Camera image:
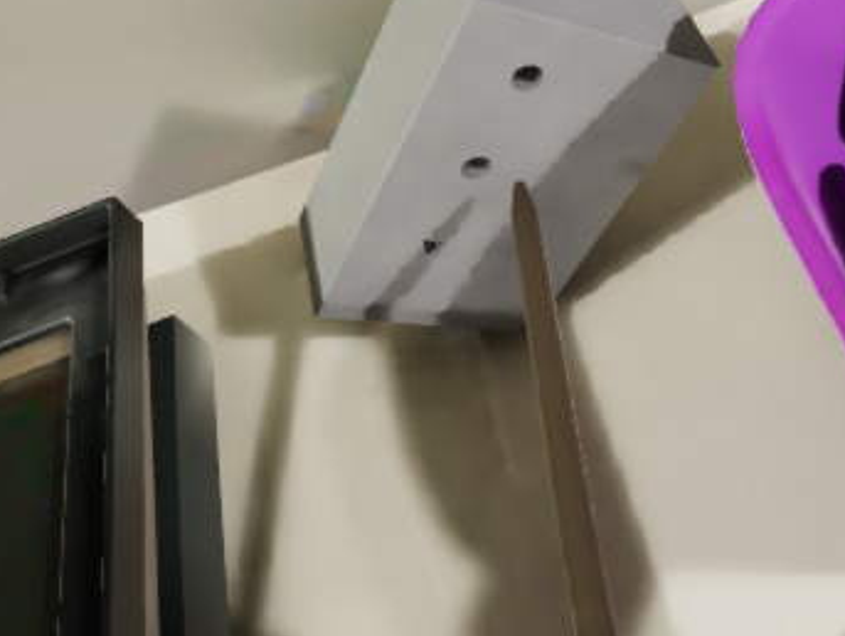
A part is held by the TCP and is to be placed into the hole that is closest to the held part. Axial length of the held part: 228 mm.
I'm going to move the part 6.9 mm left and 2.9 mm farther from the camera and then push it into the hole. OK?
Not yet. Swing the part's back end 7° right and 6° farther from the camera, pivoting on its leading end. Then make that move, and slide it straight in.
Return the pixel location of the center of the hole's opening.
[476, 168]
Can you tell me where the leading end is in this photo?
[519, 185]
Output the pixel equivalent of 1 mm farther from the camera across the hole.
3.4
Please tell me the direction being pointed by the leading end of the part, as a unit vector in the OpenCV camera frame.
[-0.16, -0.70, 0.69]
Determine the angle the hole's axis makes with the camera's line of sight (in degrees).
46°
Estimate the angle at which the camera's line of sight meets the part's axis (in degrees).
42°
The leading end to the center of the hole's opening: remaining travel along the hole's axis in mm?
10.8 mm
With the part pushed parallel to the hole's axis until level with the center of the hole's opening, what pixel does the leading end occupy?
[505, 147]
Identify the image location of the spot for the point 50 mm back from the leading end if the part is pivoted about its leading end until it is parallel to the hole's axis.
[598, 402]
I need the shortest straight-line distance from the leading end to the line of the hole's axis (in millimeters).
7.5 mm
